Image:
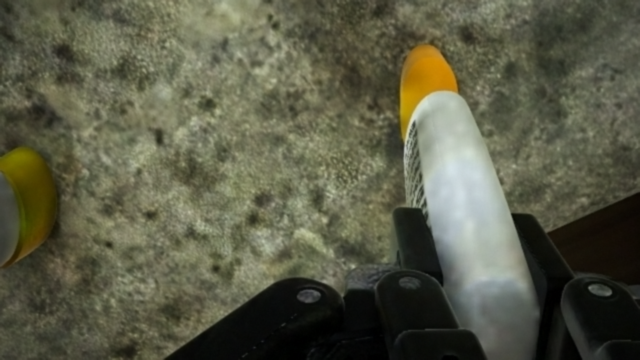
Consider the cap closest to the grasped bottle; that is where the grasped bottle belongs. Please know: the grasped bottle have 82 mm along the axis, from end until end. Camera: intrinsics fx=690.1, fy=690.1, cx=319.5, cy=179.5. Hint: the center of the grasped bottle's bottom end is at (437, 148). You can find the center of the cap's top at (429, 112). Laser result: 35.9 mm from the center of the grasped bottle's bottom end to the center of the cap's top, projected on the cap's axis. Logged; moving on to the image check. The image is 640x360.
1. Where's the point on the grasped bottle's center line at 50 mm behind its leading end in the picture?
(461, 254)

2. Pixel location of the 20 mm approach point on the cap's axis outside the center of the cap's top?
(433, 128)

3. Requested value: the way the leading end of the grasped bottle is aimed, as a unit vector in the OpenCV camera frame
[0.03, -0.55, 0.84]

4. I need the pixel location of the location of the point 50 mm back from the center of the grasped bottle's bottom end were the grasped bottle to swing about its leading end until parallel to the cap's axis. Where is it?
(453, 215)

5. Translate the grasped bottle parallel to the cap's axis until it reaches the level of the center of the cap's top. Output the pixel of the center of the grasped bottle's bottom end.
(430, 116)

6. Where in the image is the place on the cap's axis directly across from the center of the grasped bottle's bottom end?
(436, 143)

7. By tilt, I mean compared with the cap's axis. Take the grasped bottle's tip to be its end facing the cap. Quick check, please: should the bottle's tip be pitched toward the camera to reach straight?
No

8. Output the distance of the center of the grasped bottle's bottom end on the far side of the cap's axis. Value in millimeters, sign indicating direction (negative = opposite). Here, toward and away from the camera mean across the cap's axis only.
2

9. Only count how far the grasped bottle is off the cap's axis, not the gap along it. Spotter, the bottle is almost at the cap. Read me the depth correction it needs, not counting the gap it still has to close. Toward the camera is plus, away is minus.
+2 mm
